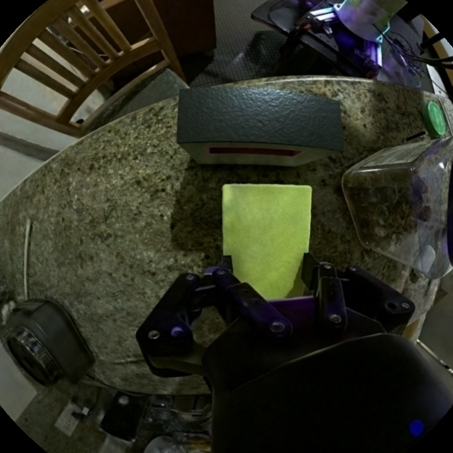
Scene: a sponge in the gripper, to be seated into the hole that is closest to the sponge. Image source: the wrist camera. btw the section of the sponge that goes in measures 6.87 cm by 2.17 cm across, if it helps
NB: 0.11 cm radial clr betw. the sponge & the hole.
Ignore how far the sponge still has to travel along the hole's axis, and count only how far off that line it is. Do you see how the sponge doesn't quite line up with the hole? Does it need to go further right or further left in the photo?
It needs to go further left.

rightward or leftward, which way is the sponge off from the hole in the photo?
rightward

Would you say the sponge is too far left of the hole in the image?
No
